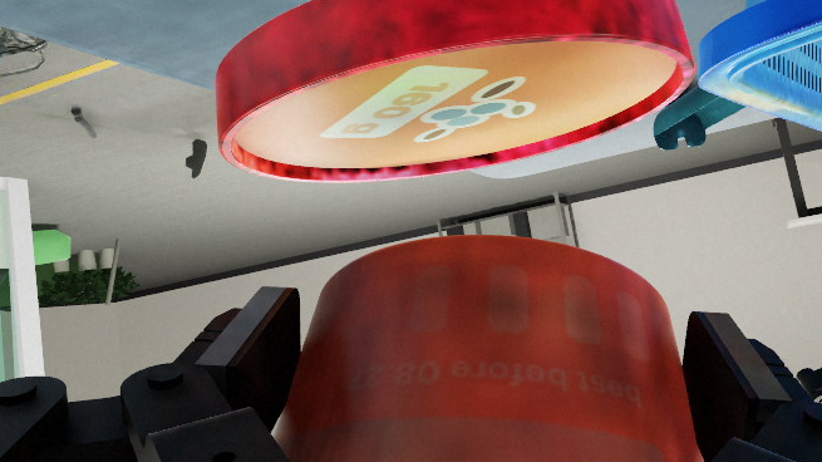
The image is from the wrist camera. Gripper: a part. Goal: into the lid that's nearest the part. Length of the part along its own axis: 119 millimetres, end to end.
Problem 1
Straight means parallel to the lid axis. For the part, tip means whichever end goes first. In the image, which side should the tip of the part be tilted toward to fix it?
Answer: Left
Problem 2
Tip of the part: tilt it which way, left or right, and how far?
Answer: 11° to the left
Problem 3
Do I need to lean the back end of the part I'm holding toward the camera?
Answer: No.
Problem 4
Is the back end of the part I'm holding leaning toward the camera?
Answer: Yes.
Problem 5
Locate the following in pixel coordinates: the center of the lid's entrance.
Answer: [460, 128]
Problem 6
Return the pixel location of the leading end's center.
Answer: [492, 321]
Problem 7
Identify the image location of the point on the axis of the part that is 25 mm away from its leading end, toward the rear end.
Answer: [487, 424]
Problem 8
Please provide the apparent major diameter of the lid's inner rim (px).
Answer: 454 px
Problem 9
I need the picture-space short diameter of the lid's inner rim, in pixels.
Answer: 117 px
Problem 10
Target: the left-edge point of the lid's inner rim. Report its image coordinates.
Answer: [244, 166]
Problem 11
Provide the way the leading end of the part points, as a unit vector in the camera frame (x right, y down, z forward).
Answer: [0.05, -0.82, 0.57]
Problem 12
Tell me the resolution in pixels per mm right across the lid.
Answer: 4.0
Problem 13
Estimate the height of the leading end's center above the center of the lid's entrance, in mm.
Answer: 48.4 mm
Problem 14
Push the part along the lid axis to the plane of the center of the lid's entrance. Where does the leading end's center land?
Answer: [459, 129]
